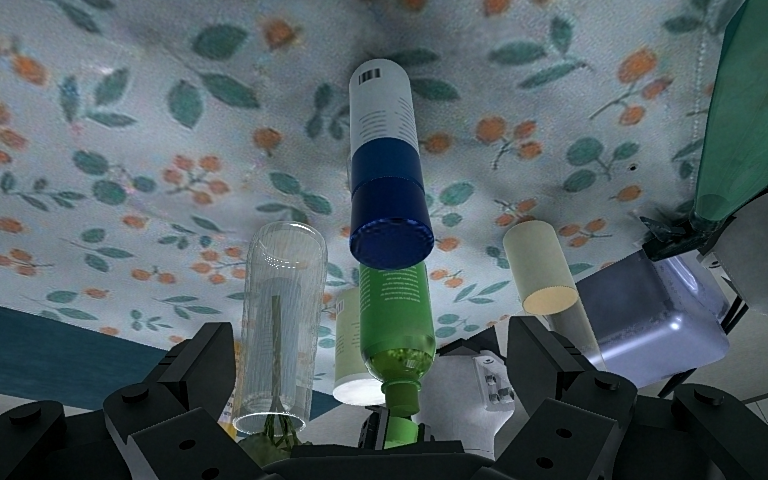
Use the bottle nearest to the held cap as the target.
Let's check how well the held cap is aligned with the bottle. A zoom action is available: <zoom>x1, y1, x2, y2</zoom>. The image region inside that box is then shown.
<zoom>350, 370, 450, 470</zoom>
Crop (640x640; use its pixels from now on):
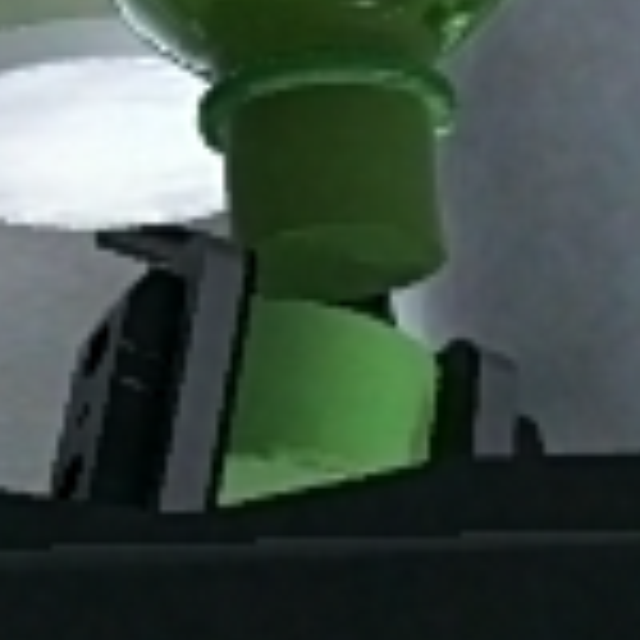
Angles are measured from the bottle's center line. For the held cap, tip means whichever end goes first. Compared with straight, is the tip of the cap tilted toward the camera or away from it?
The tip is tilted 3.1° away from the camera.
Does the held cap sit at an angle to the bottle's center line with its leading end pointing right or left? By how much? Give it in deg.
13.0° right
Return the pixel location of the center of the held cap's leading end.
(317, 349)
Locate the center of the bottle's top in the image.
(337, 263)
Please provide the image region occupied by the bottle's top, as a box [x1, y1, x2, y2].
[230, 223, 445, 301]
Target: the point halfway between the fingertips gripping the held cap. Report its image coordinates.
(319, 374)
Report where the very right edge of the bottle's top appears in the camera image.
(447, 256)
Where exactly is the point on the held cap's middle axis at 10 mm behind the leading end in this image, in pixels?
(303, 433)
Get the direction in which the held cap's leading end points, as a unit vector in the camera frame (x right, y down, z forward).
[0.18, -0.73, 0.65]
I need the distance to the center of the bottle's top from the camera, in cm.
38.4 cm
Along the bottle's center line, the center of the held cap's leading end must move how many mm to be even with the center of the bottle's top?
8.1 mm
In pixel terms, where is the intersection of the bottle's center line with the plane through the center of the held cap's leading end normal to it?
(342, 332)
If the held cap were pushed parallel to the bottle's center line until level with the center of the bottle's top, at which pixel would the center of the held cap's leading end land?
(312, 280)
